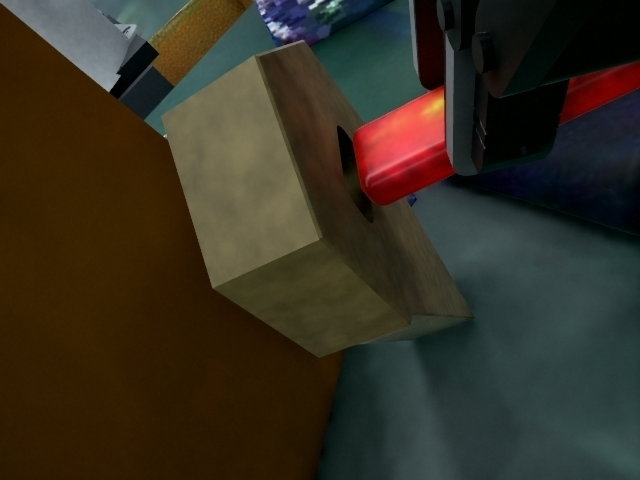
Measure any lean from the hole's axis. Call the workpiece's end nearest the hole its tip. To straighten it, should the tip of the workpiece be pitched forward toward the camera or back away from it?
The tip should be pitched back away from the camera.
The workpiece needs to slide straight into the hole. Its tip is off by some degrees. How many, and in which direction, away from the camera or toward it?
3 degrees, toward the camera.
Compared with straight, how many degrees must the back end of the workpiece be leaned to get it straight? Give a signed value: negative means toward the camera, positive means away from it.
-3°
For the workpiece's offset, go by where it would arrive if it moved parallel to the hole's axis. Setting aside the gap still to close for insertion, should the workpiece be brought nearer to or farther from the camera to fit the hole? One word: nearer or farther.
farther
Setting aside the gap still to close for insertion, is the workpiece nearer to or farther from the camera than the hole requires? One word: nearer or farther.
nearer
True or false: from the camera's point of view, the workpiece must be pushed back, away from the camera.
True
